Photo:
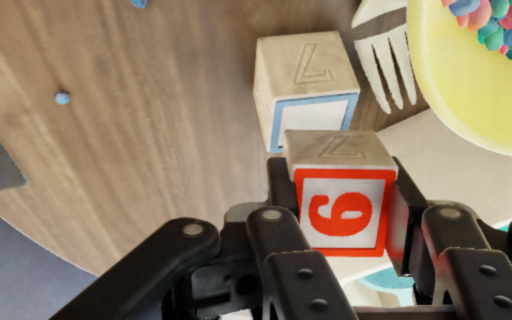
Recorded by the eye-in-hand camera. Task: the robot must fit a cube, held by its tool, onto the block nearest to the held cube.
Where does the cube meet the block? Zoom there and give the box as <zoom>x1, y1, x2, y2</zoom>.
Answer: <zoom>190, 0, 480, 290</zoom>
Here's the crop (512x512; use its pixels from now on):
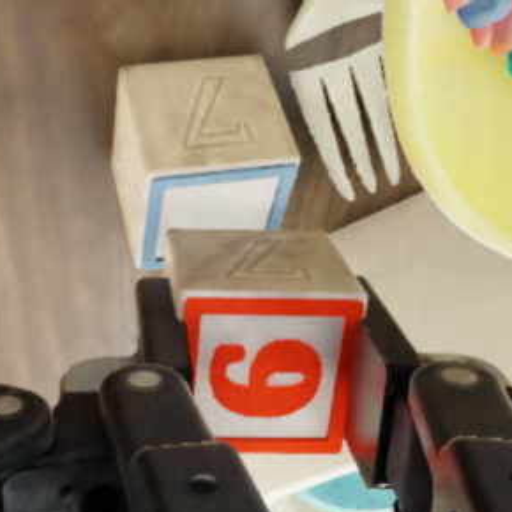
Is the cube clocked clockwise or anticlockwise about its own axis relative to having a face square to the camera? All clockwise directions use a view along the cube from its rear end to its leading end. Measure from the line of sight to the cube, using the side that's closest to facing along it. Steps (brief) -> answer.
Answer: Across its leading end, its midline runs from (160, 300) to (318, 303)
Square to the camera, that would run from (164, 327) to (315, 275)
So it's rolled about 22° clockwise
Final answer: Clockwise
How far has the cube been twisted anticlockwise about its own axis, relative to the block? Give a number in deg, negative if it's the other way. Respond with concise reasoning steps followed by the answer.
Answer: Across its leading end, its midline runs from (160, 300) to (318, 303)
Matched to the block, that would run from (160, 303) to (318, 300)
So it's rolled about 2° clockwise
Final answer: -2
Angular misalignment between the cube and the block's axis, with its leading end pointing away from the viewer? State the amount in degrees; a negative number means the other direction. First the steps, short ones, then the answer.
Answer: If it were straight, the cube would be seen about 60° from end-on
It's seen about 26° from end-on
Its rear end leans 60 - 26 = 34° toward the viewer, so its leading end points away from the viewer
Final answer: 34
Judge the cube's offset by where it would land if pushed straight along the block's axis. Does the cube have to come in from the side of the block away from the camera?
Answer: Yes
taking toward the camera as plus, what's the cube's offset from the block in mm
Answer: -5.1 mm
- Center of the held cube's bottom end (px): (239, 301)
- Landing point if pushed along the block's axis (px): (218, 235)
